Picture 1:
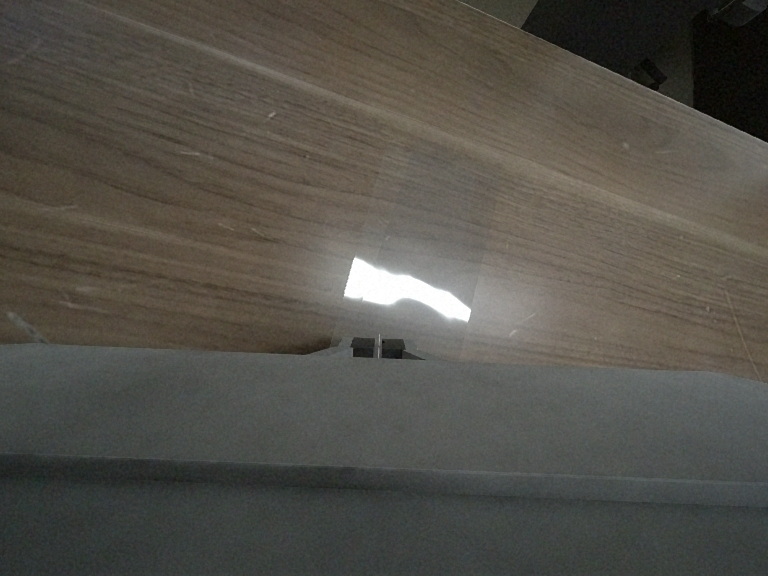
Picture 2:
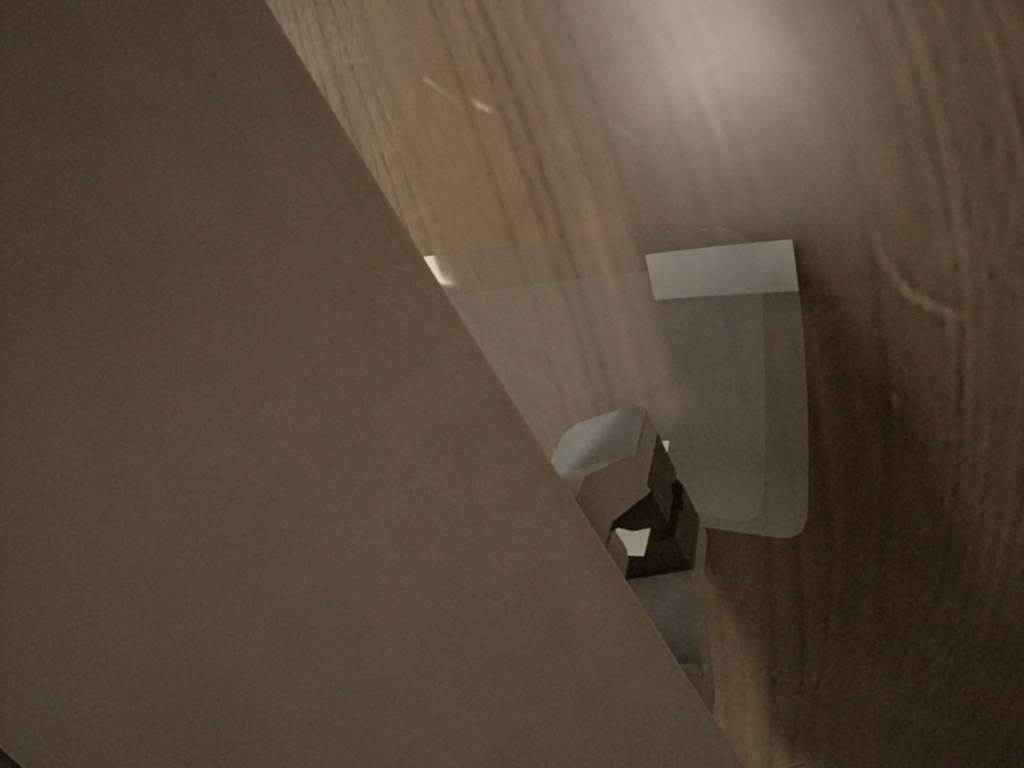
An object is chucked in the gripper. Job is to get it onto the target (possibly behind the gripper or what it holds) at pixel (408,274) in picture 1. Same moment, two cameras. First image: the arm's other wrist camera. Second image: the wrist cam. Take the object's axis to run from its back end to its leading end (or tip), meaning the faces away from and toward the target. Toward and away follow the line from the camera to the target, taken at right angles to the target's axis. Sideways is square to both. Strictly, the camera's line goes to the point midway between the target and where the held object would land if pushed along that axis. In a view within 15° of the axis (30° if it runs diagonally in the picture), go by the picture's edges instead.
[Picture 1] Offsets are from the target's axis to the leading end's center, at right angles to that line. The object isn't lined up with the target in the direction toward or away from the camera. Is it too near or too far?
Too far

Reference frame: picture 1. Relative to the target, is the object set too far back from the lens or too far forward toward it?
Too far back from the lens, 11.9 mm.

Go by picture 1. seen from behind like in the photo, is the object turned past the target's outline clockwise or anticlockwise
clockwise

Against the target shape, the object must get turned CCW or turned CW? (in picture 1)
CCW
